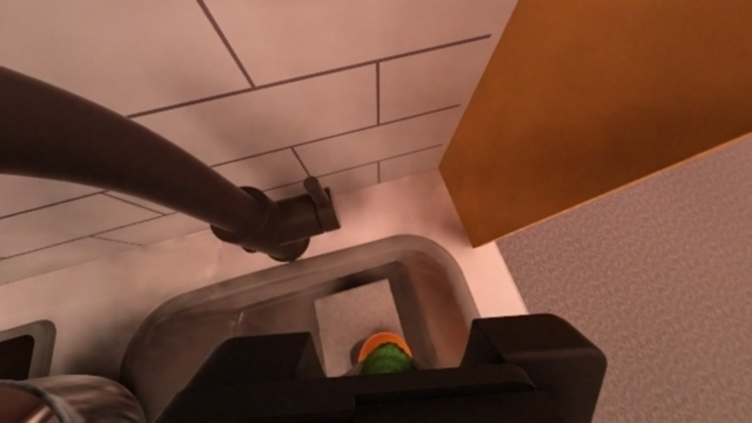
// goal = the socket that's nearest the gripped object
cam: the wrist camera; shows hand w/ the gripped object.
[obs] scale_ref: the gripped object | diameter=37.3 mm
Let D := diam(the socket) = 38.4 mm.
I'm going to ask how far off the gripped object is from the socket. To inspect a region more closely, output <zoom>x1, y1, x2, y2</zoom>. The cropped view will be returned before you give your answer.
<zoom>320, 283, 460, 423</zoom>
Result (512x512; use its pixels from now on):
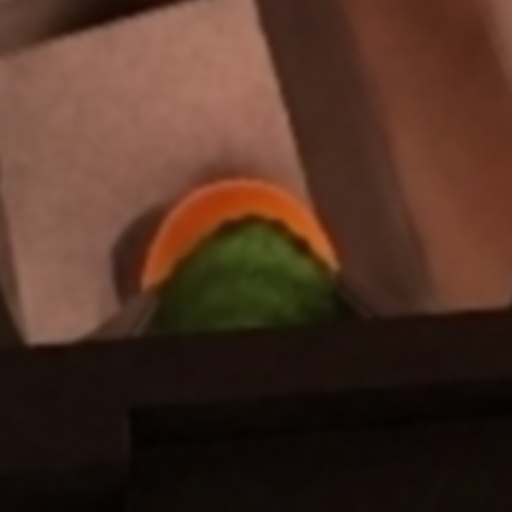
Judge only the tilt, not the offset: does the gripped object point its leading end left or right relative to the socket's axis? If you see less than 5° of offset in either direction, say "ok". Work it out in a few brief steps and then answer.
Leading end at [240, 283]
30 mm back along its center line: [243, 320]
If it were straight, that would be at [245, 340]
The difference has a component of 2.0 px left
At about 6.14 px/mm, that's 2.0 / 6.14 = 0.3 mm
Its tail end leans asin(0.3 / 30) = 1° that way, so its leading end points right
Answer: ok
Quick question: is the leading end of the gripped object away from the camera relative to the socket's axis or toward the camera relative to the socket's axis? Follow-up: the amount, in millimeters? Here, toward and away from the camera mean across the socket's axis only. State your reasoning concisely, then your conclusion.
Leading end at [240, 283], socket at [190, 303]
Gap along the axis ≈ 8.4 mm
Pushed straight in, it lands at [239, 271]
Its miss has a component of 33.6 px toward the camera
Scale that way ≈ 5.65 px/mm
Offset = 33.6 / 5.65 = 5.9 mm
Answer: Toward, 5.9 mm
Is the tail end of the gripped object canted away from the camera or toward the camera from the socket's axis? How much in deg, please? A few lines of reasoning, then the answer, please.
If it were straight, the gripped object would be seen about 15° from end-on
It's seen about 10° from end-on
Its tail end leans 15 - 10 = 5° toward the camera, so its leading end points away from the camera
Answer: Toward, 5°
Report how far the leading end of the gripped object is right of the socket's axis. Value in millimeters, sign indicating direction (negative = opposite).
10.1
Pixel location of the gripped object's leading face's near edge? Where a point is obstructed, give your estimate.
[241, 177]
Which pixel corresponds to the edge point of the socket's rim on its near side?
[193, 197]
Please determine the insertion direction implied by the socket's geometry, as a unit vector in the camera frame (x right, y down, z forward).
[0.02, 0.33, 0.95]
